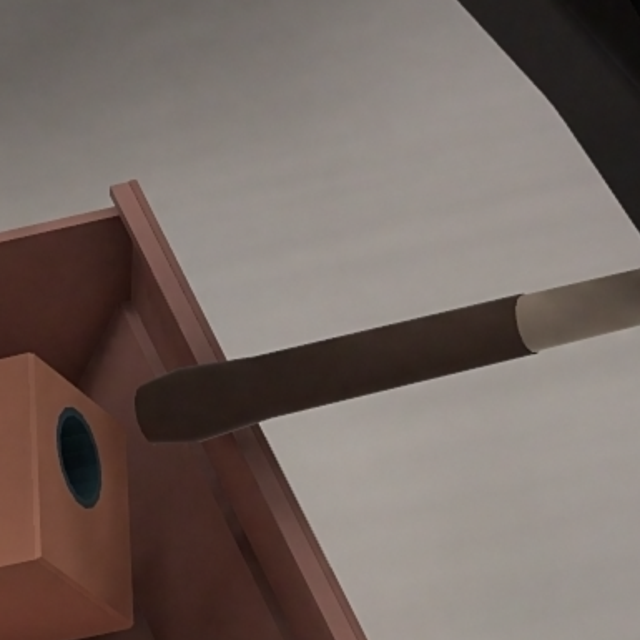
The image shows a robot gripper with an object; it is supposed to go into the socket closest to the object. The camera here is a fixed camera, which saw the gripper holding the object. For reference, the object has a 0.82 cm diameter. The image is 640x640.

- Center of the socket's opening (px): [79, 457]
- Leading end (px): [149, 414]
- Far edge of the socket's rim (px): [95, 453]
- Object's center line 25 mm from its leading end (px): [354, 365]
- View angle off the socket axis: 67°
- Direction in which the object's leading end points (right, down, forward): [-0.88, 0.21, 0.43]
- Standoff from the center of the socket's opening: 9.5 mm
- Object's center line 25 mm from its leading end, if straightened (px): [361, 367]
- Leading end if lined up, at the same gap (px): [157, 440]
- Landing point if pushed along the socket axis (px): [71, 431]
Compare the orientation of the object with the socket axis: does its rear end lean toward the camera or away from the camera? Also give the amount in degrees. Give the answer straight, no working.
4° toward
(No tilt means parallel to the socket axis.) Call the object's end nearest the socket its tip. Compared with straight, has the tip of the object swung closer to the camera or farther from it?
farther
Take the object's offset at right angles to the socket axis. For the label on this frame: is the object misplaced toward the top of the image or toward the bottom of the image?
Top
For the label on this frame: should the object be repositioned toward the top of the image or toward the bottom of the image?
Bottom
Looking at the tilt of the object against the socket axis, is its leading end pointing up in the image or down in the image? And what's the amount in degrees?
1° down
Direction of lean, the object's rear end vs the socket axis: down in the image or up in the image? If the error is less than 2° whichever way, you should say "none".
none
